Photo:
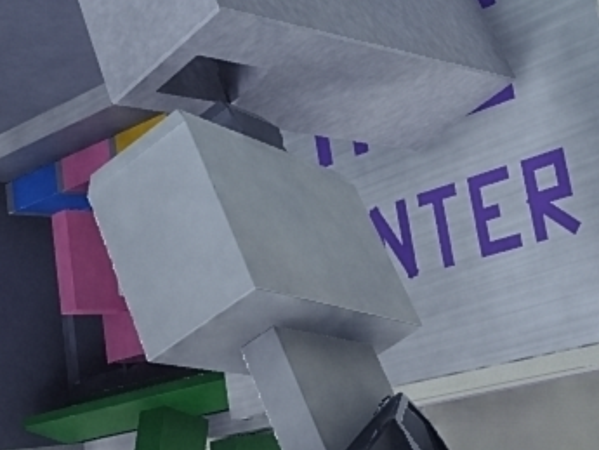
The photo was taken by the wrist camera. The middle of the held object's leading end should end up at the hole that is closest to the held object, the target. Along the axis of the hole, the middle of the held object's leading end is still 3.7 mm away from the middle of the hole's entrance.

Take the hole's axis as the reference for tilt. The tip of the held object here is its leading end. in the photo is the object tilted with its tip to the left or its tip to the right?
left

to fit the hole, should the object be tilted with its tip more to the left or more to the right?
right

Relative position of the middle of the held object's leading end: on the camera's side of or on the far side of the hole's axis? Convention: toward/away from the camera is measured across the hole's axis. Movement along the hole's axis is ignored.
Far side

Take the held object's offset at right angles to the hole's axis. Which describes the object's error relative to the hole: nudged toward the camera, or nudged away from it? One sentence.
It's nudged away from the camera.

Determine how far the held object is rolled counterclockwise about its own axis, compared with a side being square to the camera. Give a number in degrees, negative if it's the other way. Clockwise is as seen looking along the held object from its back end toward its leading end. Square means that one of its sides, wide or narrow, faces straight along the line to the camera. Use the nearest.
25

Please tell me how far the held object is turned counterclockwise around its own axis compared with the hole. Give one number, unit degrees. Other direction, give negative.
-11

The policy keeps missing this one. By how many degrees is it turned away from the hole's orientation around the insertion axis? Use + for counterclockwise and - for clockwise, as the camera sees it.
-11°
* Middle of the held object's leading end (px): (228,116)
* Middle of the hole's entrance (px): (214,80)
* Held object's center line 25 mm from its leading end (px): (288,252)
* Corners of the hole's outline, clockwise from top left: (154,91), (197,54), (272,69), (230,104)
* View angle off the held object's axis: 60°
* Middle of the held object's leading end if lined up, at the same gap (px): (221,101)
